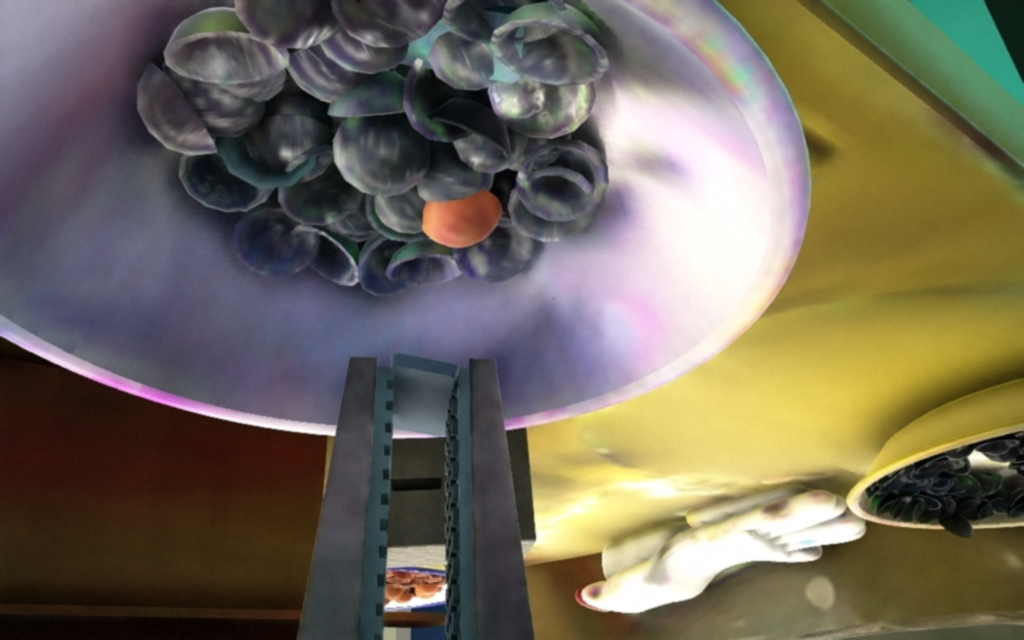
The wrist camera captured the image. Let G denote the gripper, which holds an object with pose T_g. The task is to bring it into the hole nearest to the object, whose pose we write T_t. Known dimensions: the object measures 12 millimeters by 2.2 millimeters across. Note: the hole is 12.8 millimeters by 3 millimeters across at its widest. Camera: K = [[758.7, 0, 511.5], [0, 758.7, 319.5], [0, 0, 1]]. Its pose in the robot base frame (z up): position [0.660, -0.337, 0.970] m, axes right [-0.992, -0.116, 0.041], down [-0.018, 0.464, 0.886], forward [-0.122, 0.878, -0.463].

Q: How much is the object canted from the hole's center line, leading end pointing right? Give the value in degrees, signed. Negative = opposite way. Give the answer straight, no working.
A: -1.4
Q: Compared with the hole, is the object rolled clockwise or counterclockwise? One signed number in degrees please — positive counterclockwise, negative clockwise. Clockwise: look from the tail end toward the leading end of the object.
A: -12.5
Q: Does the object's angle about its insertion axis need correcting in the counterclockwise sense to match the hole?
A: Yes.
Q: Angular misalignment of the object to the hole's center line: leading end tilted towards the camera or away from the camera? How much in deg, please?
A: away, 1.0°
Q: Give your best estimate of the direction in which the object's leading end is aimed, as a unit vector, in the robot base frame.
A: [0.02, 1.00, -0.02]
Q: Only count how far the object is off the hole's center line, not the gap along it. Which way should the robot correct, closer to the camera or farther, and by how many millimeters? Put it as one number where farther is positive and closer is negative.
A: -3.2 mm
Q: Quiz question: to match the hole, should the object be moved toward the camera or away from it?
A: Toward it
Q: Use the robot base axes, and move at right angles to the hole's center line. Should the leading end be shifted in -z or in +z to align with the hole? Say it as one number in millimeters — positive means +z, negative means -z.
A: 3.2
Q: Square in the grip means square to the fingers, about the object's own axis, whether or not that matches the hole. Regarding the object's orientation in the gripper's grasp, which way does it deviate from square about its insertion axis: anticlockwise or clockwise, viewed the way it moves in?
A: Clockwise
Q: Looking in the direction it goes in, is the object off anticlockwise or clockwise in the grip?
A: clockwise
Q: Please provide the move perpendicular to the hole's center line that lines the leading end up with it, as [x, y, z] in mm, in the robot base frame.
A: [0.0, 0.0, 3.2]
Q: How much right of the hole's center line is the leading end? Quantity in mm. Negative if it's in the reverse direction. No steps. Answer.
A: 0.0
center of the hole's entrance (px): (416, 484)
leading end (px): (418, 428)
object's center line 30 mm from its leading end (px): (423, 374)
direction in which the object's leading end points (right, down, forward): [-0.14, 0.45, 0.88]
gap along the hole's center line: 31.9 mm
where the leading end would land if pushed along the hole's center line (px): (417, 471)
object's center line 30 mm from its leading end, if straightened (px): (419, 371)
